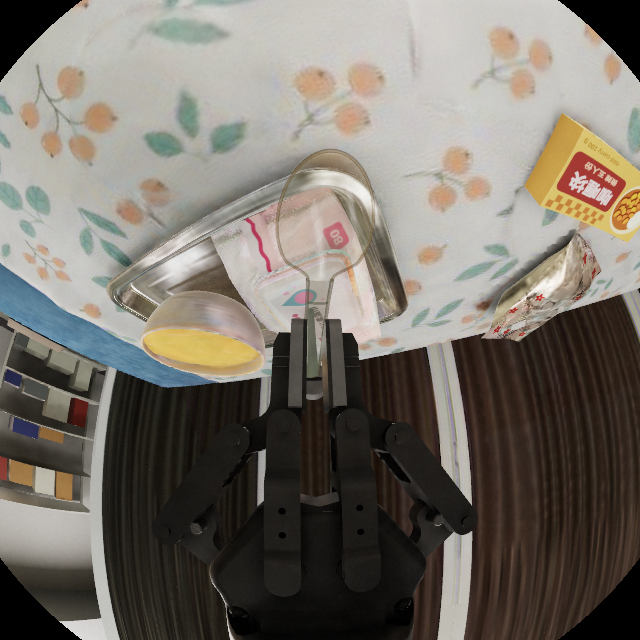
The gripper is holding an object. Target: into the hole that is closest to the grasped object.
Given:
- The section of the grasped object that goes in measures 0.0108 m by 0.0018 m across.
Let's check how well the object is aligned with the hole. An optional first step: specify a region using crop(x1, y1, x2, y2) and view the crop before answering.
crop(250, 300, 350, 400)
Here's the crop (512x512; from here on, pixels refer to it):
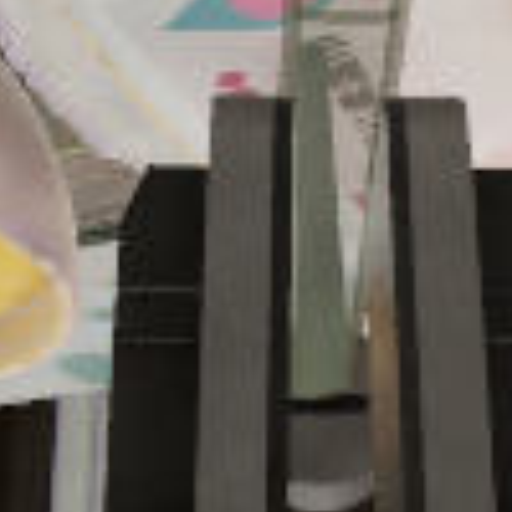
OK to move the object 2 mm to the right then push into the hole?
Not yet. Swing the object's tail end 6.7° nearer to the camera, pivoting on its leading end. Then make that move, and slide it straight in.
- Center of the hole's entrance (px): (324, 403)
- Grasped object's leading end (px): (307, 395)
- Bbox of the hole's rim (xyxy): [276, 392, 371, 414]
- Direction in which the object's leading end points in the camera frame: [-0.07, 0.58, 0.81]
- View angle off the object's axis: 23.6°
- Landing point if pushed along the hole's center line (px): (306, 399)
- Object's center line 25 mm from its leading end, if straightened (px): (313, 325)
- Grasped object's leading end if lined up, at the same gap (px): (324, 399)
